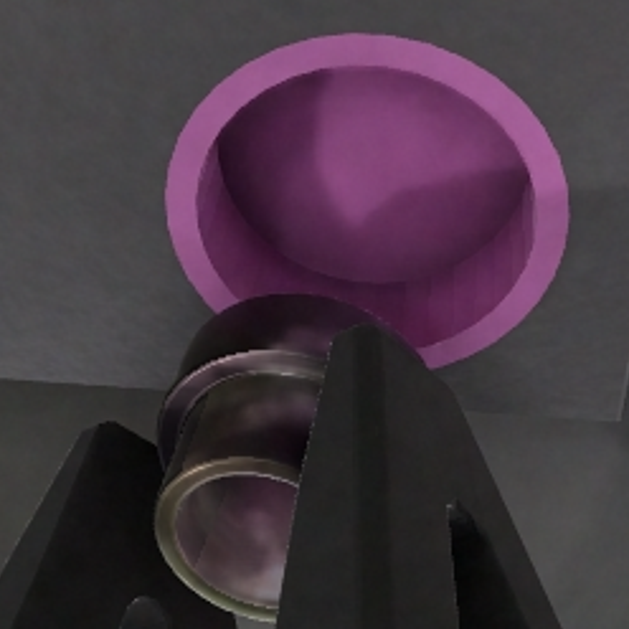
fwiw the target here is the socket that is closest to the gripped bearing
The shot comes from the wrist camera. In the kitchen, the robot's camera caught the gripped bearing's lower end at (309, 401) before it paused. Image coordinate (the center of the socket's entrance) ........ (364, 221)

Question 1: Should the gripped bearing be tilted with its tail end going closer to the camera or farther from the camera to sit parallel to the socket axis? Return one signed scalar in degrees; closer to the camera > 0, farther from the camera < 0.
-2.1
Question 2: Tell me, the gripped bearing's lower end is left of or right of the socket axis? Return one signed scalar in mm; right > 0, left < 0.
-2.5
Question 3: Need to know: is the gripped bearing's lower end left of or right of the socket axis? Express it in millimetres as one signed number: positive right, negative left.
-2.5
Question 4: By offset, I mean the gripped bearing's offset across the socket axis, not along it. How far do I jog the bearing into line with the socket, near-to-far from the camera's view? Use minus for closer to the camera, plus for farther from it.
-16.9 mm
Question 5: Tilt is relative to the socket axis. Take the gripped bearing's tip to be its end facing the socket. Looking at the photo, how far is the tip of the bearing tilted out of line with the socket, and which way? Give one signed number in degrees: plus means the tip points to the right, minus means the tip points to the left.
6.0°
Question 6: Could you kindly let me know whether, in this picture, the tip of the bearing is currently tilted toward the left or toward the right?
The tip is tilted toward the right.
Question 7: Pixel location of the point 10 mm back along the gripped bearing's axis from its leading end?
(286, 471)
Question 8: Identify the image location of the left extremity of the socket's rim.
(195, 197)
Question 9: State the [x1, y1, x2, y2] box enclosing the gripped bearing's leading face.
[181, 289, 441, 501]
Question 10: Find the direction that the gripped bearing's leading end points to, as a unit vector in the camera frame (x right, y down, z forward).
[0.21, -0.57, 0.80]
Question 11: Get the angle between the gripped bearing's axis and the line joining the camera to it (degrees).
39.8
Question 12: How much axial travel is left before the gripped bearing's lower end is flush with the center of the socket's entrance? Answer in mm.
5.4 mm
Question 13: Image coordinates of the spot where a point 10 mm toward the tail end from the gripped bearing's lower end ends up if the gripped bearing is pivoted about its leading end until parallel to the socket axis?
(297, 476)
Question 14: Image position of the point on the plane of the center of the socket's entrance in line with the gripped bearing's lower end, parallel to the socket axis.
(315, 364)
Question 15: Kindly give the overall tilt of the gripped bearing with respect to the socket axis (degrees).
6.4
